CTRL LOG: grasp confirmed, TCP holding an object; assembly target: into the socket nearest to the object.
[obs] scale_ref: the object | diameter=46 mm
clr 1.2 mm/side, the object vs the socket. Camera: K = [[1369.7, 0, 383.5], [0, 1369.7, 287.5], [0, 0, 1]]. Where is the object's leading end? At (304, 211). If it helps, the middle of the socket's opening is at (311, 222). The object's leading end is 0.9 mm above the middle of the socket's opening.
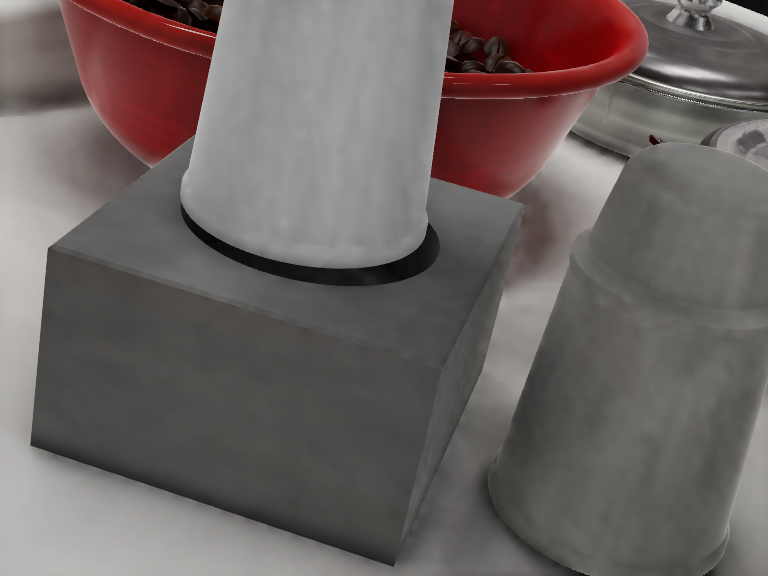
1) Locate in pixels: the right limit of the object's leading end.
(425, 232)
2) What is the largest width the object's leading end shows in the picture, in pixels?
248
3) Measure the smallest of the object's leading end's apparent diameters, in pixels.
103
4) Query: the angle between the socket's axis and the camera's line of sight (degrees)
65
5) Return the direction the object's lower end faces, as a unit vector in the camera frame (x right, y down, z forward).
[-0.18, 0.87, 0.45]
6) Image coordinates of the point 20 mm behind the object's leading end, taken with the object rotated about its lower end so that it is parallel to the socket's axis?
(322, 111)
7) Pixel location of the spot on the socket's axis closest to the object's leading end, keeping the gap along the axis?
(312, 217)
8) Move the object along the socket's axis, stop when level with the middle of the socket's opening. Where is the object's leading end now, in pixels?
(303, 215)
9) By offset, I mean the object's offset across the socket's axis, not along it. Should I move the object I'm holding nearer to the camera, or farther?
I should move it nearer.
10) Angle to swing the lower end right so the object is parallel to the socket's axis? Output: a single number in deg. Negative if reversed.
0
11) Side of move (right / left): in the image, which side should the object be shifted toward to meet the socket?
Right
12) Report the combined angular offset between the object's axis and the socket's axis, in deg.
0
